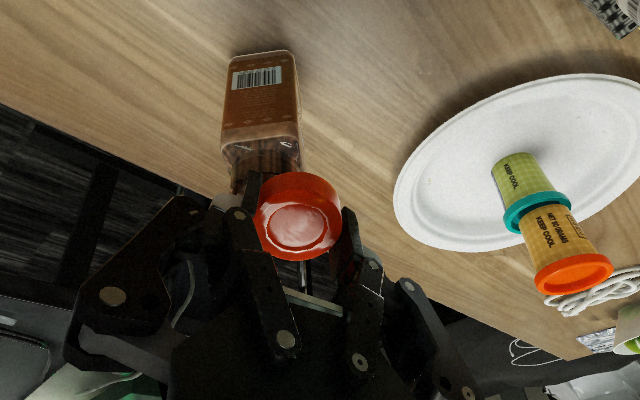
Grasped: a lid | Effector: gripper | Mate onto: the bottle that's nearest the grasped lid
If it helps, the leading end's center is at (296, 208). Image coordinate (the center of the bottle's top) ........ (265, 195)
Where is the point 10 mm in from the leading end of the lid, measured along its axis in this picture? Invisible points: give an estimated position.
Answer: (296, 220)
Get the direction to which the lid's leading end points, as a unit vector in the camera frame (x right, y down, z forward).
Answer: [-0.06, -0.57, 0.82]
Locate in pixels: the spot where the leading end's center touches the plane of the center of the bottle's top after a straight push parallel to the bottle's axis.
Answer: (295, 194)
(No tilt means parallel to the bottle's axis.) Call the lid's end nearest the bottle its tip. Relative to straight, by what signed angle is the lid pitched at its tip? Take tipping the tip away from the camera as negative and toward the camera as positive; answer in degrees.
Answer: -17°
